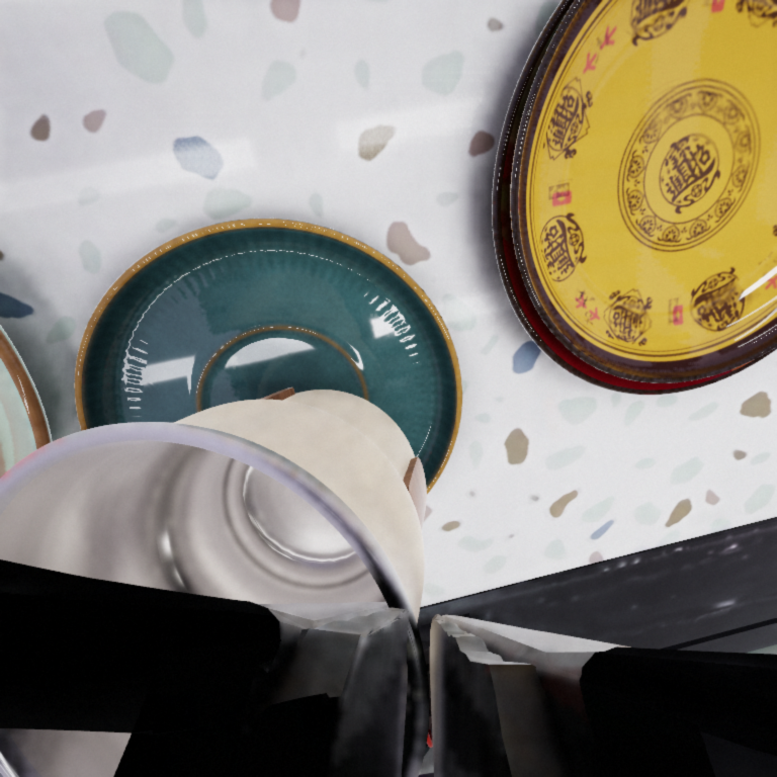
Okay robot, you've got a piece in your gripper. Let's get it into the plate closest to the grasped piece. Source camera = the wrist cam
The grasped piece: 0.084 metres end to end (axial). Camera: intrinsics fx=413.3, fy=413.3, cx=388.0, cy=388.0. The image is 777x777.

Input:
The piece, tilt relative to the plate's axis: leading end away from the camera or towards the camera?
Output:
Away
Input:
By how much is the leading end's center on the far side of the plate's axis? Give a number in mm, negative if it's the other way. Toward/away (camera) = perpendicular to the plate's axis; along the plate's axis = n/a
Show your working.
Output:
Leading end at (327, 480), plate at (282, 419)
Gap along the axis ≈ 22.4 mm
Pushed straight in, it lands at (327, 447)
Its miss has a component of 24.9 px away from the camera
Scale that way ≈ 2.29 px/mm
Offset = 24.9 / 2.29 = 10.9 mm
Answer: 10.9
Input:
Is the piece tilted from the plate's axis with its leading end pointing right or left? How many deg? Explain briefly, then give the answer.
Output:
Leading end at (327, 480)
50 mm back along its center line: (264, 558)
If it were straight, that would be at (328, 602)
The difference has a component of 67.8 px left
At about 4.4 px/mm, that's 67.8 / 4.4 = 15.4 mm
Its rear end leans asin(15.4 / 50) = 18° that way, so its leading end points right
Answer: Right, 18 deg
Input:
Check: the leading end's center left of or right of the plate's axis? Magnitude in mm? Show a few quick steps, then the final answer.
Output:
Leading end at (327, 480), plate at (282, 419)
Gap along the axis ≈ 22.4 mm
Pushed straight in, it lands at (327, 447)
Its miss has a component of 47.4 px right
Scale that way ≈ 2.63 px/mm
Offset = 47.4 / 2.63 = 18.0 mm
Answer: Right, 18.0 mm
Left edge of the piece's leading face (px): (241, 464)
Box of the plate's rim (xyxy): [84, 228, 454, 558]
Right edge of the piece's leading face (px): (419, 496)
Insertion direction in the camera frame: [-0.14, -0.37, 0.92]
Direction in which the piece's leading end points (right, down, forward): [0.14, -0.14, 0.98]
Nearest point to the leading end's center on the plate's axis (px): (276, 449)
